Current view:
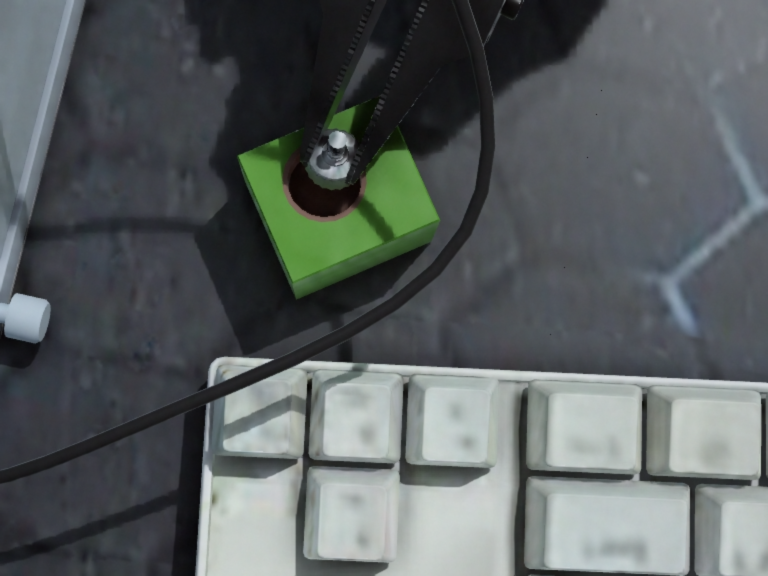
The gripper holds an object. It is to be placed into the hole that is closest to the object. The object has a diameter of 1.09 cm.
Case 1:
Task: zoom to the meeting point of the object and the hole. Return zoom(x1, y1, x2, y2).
zoom(220, 40, 420, 240)
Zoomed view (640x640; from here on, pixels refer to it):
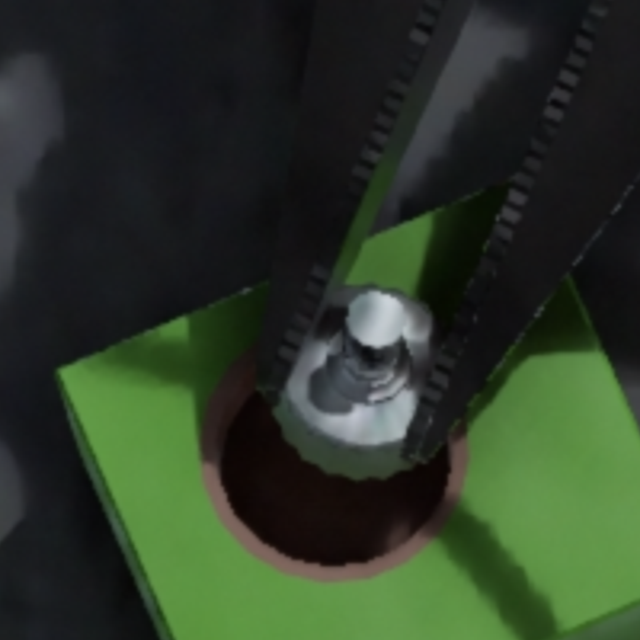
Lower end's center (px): (361, 398)
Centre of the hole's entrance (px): (334, 449)
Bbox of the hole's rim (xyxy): [216, 333, 451, 565]
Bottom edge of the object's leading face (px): (361, 484)
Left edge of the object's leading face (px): (269, 395)
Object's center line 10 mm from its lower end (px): (372, 337)
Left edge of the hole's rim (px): (215, 448)
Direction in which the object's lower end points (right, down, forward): [-0.10, 0.28, 0.95]
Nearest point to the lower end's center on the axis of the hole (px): (333, 439)
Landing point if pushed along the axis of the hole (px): (361, 408)
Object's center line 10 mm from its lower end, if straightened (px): (360, 365)

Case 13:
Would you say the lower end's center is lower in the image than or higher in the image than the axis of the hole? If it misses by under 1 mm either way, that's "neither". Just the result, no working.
Higher

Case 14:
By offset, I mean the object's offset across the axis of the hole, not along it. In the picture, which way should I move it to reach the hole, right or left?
left

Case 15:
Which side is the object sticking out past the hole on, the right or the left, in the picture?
right

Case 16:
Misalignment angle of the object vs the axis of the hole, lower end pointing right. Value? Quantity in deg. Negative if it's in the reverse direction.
-4

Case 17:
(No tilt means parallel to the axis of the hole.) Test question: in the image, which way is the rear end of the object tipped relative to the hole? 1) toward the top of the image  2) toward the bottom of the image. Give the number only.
1

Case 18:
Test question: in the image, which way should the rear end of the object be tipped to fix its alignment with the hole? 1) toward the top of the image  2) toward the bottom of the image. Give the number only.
2
